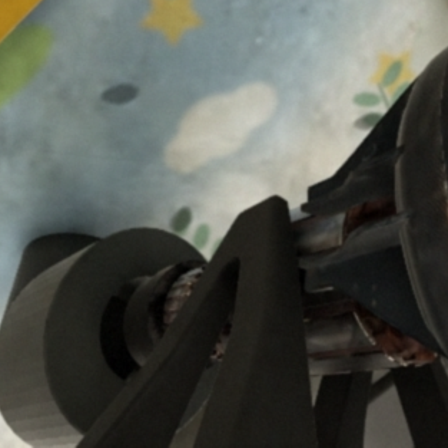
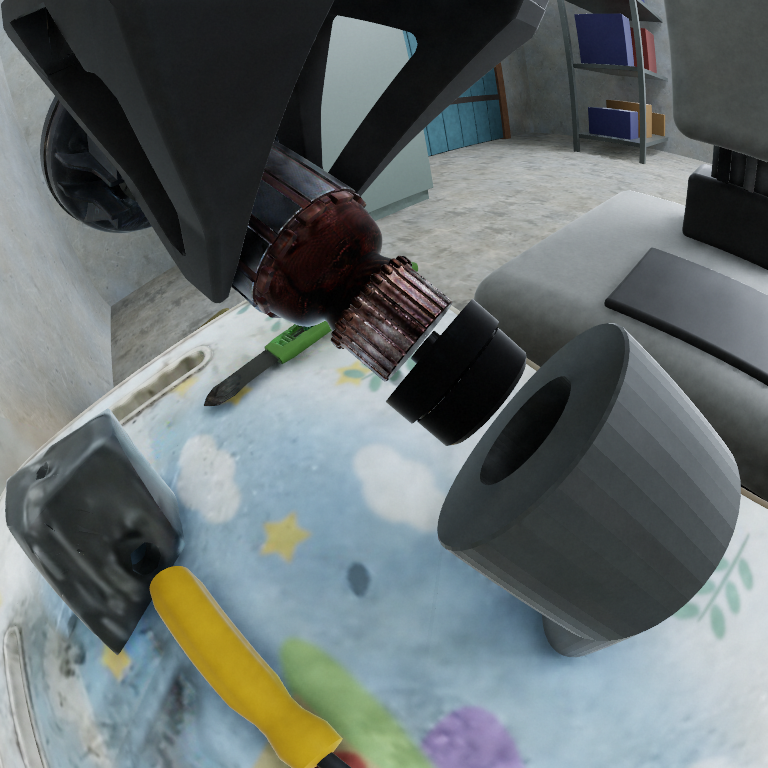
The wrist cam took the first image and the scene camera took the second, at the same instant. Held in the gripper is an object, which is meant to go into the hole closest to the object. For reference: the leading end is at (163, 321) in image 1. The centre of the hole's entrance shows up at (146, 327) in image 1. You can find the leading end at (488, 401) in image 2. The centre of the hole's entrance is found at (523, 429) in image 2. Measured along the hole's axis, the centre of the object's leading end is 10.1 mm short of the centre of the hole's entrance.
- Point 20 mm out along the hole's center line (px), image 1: (181, 316)
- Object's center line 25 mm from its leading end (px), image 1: (210, 310)
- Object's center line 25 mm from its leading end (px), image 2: (400, 326)
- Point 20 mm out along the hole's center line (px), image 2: (453, 372)
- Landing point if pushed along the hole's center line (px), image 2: (523, 430)
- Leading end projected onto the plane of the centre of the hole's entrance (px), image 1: (146, 326)
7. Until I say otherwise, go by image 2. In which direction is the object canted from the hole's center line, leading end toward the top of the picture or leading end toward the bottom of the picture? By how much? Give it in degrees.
2° down
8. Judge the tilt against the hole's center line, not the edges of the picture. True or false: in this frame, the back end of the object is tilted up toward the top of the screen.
True
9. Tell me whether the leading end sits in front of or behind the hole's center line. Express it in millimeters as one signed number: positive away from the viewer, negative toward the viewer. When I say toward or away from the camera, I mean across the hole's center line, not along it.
0
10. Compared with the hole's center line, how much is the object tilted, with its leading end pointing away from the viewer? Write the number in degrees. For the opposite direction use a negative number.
1
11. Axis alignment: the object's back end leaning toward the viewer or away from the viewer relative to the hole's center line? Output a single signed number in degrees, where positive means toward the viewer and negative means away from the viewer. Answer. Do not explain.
1
